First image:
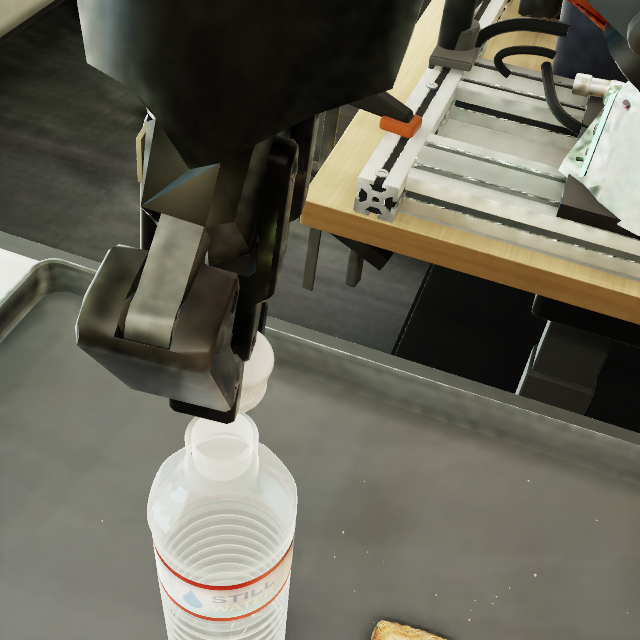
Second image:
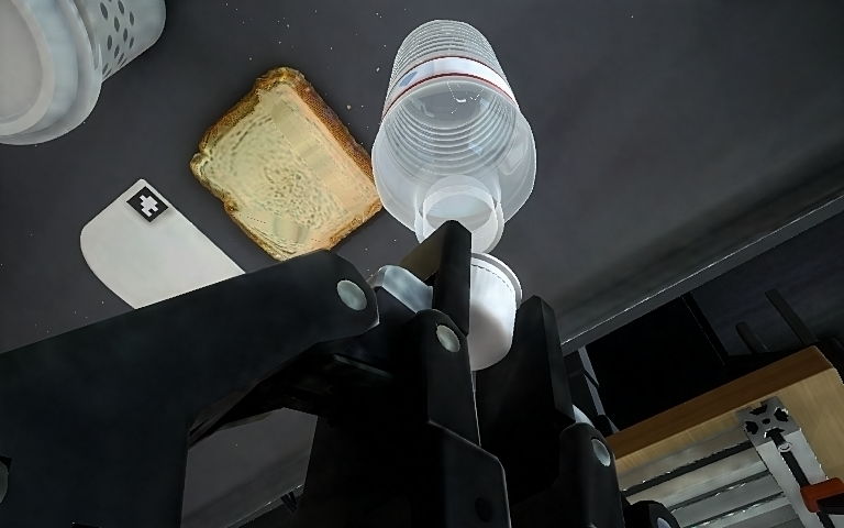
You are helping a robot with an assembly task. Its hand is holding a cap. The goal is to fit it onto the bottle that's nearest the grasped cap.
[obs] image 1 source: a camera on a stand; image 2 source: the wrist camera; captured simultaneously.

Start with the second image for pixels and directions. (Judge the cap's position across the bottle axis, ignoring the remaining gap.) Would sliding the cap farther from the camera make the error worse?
Yes
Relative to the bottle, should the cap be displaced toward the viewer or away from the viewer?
Toward the viewer
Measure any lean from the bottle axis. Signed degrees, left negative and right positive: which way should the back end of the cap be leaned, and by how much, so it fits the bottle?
+13°
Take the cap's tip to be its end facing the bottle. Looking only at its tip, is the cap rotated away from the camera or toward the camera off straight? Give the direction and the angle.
Toward the camera, 6°
